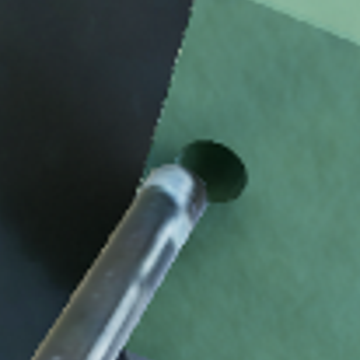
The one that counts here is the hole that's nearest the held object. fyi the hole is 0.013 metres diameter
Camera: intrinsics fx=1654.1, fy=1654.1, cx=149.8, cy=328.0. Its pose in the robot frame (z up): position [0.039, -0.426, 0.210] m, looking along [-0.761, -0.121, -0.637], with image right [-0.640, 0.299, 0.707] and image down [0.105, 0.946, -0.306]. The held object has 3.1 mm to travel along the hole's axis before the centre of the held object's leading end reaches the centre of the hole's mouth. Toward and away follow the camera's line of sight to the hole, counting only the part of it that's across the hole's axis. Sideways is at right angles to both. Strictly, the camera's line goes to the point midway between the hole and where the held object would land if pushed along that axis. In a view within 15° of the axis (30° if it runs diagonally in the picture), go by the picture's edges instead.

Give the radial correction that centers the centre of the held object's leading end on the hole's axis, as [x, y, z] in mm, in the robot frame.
[-0.6, 0.8, 5.6]
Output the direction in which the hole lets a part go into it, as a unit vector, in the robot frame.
[-0.81, -0.59, 0.00]
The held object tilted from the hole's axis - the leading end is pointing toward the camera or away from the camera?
Away
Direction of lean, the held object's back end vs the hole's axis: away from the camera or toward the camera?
Toward
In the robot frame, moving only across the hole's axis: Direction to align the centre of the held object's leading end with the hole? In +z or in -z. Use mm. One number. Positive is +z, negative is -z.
5.6
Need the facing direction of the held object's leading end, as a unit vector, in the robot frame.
[-0.83, -0.55, -0.04]
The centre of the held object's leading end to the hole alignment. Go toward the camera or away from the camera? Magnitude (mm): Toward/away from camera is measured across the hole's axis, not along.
4.5 mm toward
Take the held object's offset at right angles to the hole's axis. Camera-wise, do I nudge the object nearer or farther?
nearer
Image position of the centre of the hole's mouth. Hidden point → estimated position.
(211, 171)
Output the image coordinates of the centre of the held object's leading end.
(178, 190)
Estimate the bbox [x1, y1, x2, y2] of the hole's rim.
[176, 140, 247, 202]
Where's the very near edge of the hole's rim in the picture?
(226, 146)
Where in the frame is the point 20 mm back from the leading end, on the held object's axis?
(137, 256)
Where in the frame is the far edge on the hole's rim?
(197, 196)
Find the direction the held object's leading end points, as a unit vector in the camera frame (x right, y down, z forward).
[0.34, -0.60, 0.73]
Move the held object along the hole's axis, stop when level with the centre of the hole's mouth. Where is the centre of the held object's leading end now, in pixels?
(184, 179)
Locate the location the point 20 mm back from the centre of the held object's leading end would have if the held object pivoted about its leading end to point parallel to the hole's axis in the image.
(137, 261)
